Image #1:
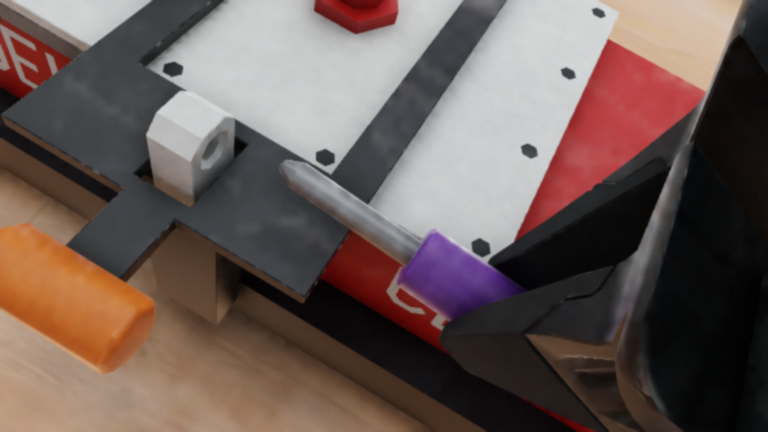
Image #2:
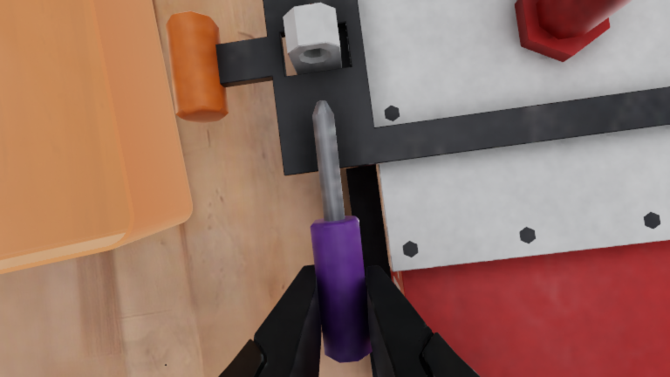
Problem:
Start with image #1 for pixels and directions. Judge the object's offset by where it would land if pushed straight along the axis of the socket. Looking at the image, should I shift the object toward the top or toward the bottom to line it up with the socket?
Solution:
Shift it toward the bottom of the image.
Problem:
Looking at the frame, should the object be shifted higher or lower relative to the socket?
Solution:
Lower
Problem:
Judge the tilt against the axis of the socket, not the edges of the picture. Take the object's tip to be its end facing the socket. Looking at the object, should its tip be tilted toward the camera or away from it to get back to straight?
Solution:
away
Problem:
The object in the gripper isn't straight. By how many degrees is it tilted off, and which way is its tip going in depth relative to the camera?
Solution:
4°, tip toward the camera
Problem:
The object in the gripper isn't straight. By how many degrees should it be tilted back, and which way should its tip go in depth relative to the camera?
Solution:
4°, tip away from the camera
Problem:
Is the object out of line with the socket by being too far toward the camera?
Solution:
Yes
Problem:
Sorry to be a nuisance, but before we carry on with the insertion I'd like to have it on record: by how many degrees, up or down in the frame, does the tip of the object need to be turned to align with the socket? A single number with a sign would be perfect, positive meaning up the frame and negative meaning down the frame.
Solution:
-4°
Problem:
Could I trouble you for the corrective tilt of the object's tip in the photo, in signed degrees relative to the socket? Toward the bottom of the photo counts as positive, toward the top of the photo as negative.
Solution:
+4°
